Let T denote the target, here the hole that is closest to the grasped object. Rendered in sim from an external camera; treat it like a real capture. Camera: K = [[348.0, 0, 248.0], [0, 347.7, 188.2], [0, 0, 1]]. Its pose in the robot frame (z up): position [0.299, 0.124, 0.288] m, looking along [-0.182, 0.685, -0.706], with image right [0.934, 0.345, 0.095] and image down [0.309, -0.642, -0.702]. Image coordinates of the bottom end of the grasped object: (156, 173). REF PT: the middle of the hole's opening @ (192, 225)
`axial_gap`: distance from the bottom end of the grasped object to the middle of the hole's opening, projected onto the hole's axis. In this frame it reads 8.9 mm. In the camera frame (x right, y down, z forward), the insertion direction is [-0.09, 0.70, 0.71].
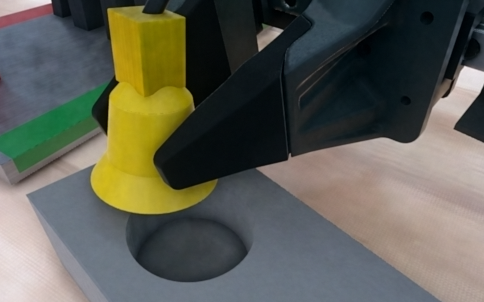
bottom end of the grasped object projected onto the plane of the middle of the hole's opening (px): (159, 193)
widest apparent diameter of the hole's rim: 130 px
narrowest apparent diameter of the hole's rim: 101 px
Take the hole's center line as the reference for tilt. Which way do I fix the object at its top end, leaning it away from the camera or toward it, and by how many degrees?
Toward the camera, 7°
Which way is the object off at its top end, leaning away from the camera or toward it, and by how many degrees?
Away from the camera, 7°
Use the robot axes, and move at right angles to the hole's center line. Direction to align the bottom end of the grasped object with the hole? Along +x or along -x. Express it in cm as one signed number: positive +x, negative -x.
1.47
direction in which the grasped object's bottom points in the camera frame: [-0.11, 0.78, 0.61]
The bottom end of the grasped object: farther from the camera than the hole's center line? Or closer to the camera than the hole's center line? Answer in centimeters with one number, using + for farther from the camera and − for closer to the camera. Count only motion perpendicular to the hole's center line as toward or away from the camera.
1.36
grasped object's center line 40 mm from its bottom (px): (147, 27)
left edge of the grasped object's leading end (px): (91, 175)
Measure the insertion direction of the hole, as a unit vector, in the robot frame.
[0.00, 0.00, -1.00]
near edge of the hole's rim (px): (199, 281)
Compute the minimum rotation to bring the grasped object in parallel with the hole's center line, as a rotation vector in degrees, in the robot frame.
[7, 2, 0]
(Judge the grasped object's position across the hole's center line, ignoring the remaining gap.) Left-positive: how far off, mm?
8.8 mm
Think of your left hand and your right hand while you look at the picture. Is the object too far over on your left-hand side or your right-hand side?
It's too far over on the left-hand side.
